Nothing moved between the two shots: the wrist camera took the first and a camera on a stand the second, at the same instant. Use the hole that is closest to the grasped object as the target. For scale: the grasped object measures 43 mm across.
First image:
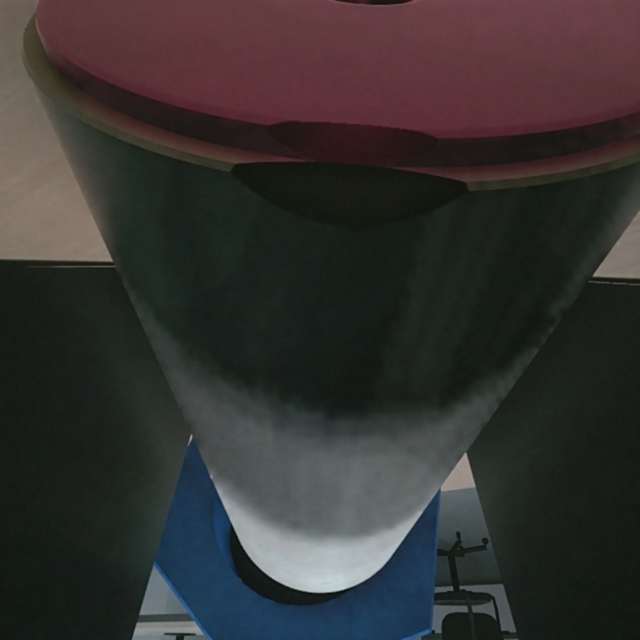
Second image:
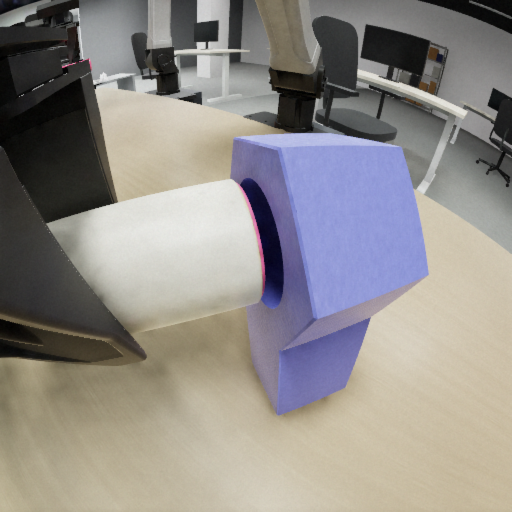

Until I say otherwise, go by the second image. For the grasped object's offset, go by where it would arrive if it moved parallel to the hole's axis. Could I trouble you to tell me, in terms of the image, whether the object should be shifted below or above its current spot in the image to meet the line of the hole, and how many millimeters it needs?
Below, 2 mm

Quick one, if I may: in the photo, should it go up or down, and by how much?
Down, 2 mm

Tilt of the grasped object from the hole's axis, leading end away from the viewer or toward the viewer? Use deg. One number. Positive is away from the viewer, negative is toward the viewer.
-1

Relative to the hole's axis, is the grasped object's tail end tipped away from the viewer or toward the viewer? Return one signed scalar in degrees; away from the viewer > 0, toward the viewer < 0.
1

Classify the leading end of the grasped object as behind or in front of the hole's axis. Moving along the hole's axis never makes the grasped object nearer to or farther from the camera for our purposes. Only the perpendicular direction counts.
Behind

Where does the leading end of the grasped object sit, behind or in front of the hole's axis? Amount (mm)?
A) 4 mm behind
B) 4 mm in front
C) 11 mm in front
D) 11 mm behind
A

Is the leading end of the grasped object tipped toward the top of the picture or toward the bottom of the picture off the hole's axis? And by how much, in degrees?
1° up
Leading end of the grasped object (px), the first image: (319, 491)
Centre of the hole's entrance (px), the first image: (303, 500)
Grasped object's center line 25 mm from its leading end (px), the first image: (323, 449)
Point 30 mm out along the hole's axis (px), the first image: (302, 455)
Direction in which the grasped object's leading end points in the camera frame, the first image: [-0.03, 0.64, 0.77]
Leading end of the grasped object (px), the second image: (244, 240)
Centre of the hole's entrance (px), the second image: (255, 244)
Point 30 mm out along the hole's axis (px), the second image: (165, 263)
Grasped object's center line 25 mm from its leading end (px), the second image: (172, 257)
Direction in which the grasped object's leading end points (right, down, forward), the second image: [0.94, -0.22, 0.25]
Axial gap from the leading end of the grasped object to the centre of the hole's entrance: 3 mm
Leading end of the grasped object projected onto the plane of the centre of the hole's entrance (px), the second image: (251, 239)
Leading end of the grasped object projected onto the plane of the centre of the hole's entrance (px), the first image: (319, 494)

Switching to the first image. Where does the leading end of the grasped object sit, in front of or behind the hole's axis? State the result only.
Behind
